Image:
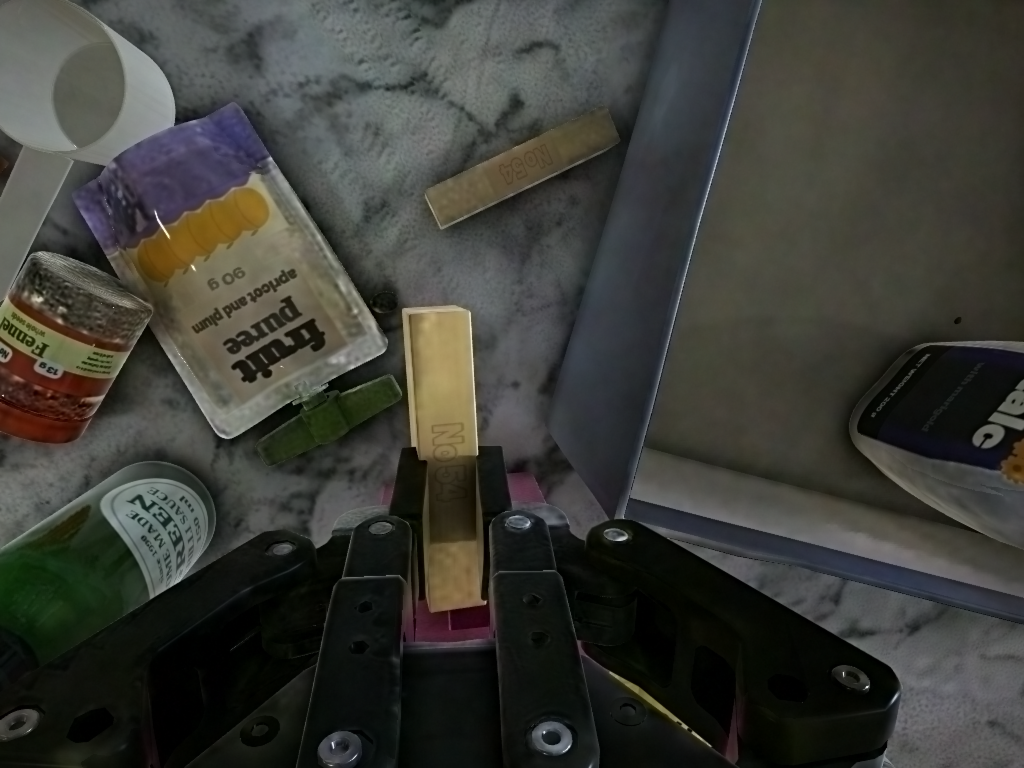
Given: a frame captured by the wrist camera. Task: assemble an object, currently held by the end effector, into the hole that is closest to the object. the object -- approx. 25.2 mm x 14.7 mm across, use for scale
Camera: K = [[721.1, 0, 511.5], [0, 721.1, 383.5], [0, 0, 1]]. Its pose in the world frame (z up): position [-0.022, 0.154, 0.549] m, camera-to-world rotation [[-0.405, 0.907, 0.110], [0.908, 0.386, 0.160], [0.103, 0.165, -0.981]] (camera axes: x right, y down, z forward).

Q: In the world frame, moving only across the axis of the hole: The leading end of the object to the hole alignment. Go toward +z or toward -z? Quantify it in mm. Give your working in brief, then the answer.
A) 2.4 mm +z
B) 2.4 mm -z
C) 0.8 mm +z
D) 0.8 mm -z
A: Move to the right ≈ 8.1 mm, along [-0.46, 0.89, 0.01]
Move further from the camera ≈ 2.5 mm, along [0.00, 0.01, -1.00]
z: 8.1 × 0.01 + 2.5 × -1.0 = -2.4 mm
Answer: B

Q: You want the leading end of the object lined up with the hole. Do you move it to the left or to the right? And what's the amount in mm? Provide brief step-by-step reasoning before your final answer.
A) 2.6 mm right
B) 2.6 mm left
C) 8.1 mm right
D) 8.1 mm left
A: Leading end at (451, 588), hole at (482, 600)
Gap along the axis ≈ 5.6 mm
Pushed straight in, it lands at (453, 607)
Its miss has a component of 29.5 px to the left
Scale that way ≈ 3.66 px/mm
Offset = 29.5 / 3.66 = 8.1 mm
Answer: C

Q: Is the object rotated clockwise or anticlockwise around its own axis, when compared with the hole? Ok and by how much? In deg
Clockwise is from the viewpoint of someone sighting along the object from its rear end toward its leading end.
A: 6° anticlockwise

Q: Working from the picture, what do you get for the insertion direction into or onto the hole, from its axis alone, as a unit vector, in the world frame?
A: [0.89, 0.46, 0.00]

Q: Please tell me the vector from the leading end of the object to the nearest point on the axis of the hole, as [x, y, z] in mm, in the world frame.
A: [-3.7, 7.2, -2.4]

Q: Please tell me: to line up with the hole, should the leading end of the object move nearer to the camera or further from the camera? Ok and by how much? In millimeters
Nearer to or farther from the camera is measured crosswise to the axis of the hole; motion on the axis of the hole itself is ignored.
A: 2.5 mm further

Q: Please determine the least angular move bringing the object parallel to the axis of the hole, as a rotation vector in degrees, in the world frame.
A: [0, 0, 1]

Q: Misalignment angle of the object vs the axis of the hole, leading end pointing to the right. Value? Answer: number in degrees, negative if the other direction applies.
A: -1

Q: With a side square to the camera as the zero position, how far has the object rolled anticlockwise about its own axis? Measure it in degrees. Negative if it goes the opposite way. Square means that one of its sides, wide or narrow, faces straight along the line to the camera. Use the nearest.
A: 6

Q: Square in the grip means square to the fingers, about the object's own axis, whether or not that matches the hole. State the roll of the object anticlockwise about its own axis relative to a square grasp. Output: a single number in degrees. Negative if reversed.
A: 8

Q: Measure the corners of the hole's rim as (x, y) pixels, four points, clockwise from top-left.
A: (447, 580), (511, 574), (522, 623), (448, 630)

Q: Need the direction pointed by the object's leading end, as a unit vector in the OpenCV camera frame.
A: [0.04, 0.98, 0.17]

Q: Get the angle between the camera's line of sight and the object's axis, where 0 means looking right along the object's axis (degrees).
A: 65
